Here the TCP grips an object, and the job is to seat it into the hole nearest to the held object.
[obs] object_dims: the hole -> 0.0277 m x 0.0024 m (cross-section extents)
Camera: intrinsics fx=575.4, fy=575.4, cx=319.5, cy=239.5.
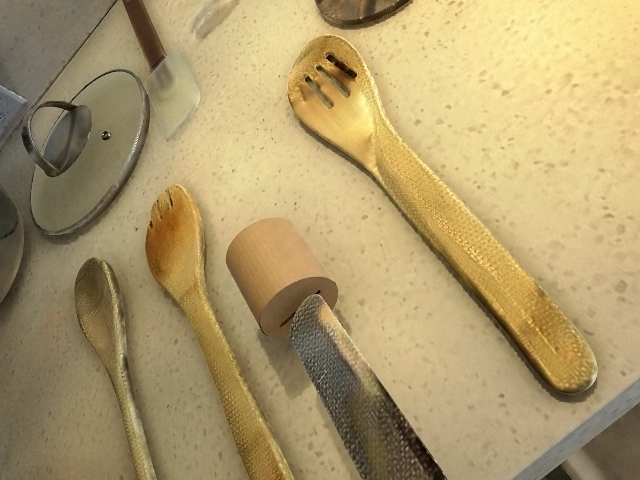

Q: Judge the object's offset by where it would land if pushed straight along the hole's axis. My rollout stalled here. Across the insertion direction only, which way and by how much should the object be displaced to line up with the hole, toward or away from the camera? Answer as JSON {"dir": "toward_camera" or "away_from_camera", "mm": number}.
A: {"dir": "away_from_camera", "mm": 5.7}
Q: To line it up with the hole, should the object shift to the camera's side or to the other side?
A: the other side
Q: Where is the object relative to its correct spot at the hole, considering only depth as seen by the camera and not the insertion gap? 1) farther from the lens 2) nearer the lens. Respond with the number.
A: 2
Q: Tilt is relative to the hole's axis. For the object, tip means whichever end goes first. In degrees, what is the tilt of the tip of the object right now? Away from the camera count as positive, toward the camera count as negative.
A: +19°
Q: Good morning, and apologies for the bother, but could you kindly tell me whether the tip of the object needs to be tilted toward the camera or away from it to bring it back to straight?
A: Toward
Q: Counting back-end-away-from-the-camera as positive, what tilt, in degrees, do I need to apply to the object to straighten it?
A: 19 degrees
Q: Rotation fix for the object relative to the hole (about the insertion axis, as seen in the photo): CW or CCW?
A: CW
